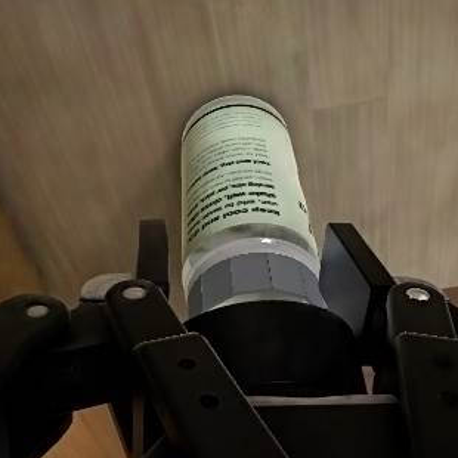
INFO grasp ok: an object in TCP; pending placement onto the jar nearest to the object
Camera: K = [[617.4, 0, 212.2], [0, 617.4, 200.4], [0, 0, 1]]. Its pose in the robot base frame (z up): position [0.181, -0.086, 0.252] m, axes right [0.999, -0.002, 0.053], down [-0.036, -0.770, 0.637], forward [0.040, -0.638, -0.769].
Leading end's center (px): (255, 355)
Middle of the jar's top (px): (259, 335)
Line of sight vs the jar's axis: 52°
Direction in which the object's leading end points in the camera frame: [-0.06, -0.73, 0.68]
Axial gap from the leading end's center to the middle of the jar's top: 26.8 mm
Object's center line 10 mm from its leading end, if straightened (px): (260, 390)
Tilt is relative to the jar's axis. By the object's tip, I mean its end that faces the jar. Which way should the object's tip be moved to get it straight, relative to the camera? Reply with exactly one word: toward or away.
away
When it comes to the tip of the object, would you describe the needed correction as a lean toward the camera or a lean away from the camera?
Away
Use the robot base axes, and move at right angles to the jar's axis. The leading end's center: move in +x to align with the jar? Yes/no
Yes
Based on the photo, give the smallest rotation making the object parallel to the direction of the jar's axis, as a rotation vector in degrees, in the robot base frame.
[-8, -1, 0]
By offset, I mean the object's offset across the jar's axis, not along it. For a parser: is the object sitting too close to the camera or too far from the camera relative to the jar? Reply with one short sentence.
It is too close to the camera.
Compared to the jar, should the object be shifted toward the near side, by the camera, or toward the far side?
Toward the far side, 27.3 mm.
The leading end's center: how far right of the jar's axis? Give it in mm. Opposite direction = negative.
-1.8
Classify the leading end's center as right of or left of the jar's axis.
Left
